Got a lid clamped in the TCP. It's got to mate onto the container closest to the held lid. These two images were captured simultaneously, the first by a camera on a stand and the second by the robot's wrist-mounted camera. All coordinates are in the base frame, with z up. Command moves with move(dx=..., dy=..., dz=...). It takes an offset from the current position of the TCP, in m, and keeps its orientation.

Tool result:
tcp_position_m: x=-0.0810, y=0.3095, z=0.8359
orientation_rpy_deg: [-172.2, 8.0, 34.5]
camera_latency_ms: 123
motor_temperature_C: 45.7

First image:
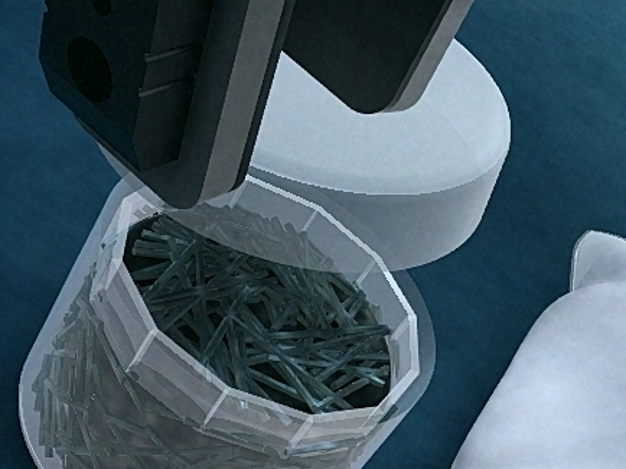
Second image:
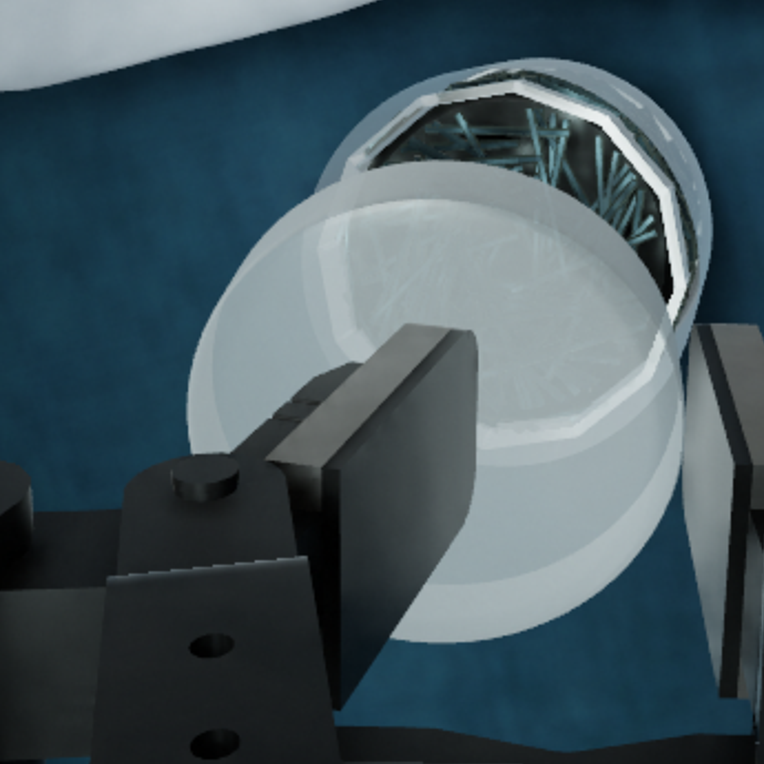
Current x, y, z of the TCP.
x=-0.0810, y=0.3095, z=0.8359

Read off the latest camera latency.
123 ms

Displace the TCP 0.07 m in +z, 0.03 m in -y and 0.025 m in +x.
move(dx=0.0250, dy=-0.0300, dz=0.0700)
